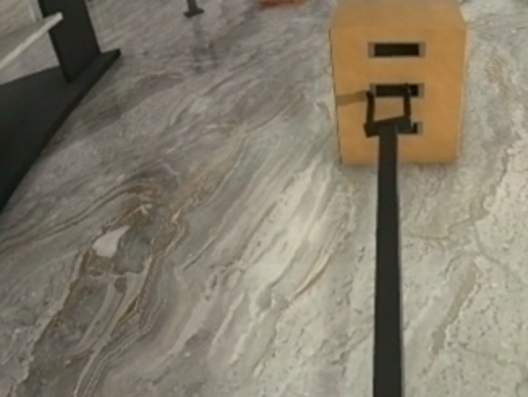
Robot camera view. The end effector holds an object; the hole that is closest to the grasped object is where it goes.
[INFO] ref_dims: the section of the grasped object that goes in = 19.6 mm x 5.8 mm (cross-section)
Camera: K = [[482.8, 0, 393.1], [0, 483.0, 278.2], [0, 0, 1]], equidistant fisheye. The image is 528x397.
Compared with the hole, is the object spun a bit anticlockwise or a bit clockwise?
anticlockwise
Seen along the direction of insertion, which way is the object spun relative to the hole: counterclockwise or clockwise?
It's spun counterclockwise.
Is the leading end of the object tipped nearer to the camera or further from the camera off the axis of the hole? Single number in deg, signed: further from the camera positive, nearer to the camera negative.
1
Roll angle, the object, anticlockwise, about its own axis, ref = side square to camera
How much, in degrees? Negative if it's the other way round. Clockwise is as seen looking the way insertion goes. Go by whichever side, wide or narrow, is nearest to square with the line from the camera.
13
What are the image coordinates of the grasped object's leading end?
(388,91)
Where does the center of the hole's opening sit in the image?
(396,90)
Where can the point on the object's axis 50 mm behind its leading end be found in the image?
(388,149)
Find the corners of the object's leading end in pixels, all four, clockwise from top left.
(366,90), (407,81), (410,92), (369,101)
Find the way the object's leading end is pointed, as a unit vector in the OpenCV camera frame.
[-0.01, -0.75, 0.66]
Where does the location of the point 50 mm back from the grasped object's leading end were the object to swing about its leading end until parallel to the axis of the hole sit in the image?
(388,151)
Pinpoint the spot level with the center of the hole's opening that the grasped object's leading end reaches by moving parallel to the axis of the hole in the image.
(388,91)
